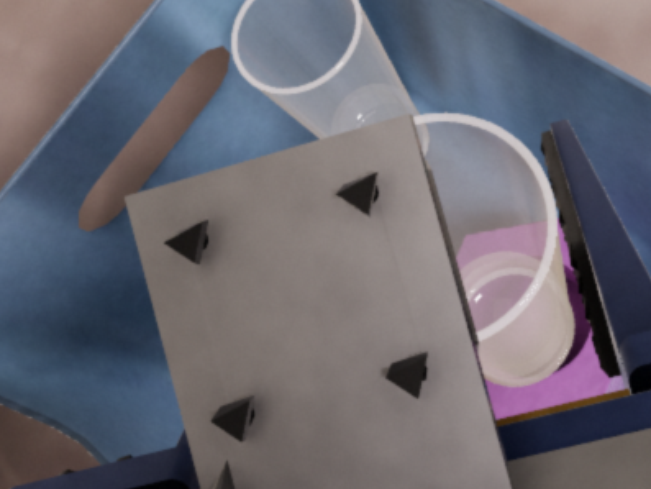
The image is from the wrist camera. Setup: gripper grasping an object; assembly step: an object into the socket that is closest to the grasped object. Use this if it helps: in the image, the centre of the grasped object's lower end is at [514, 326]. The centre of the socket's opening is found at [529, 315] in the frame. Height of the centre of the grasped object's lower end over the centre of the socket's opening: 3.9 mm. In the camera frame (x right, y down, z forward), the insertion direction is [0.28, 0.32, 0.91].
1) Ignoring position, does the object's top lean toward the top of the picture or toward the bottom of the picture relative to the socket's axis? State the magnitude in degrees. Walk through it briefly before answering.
Bottom at [514, 326]
50 mm back along its center line: [483, 289]
If it were straight, that would be at [477, 287]
The difference has a component of 2.4 px toward the bottom of the picture
At about 4.14 px/mm, that's 2.4 / 4.14 = 0.6 mm
Its top leans asin(0.6 / 50) = 1° that way, so its bottom points toward the top of the picture
Final answer: 1° down
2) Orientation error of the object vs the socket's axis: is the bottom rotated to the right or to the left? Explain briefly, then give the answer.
Bottom at [514, 326]
50 mm back along its center line: [483, 289]
If it were straight, that would be at [477, 287]
The difference has a component of 6.5 px to the right
At about 4.15 px/mm, that's 6.5 / 4.15 = 1.6 mm
Its top leans asin(1.6 / 50) = 2° that way, so its bottom points to the left
Final answer: left
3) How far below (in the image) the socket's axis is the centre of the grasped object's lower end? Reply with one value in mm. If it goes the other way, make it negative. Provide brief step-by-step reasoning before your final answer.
Bottom at [514, 326], socket at [529, 315]
Gap along the axis ≈ 3.9 mm
Pushed straight in, it lands at [517, 329]
Its miss has a component of 13.3 px toward the bottom of the picture
Scale that way ≈ 3.43 px/mm
Offset = 13.3 / 3.43 = 3.9 mm
Final answer: 3.9
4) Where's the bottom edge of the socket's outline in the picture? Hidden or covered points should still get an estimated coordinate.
[532, 377]
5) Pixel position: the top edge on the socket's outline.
[527, 255]
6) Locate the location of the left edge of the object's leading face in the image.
[456, 329]
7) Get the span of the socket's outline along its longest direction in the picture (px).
123
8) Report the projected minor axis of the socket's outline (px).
121
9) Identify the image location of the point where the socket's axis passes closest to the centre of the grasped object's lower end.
[527, 312]
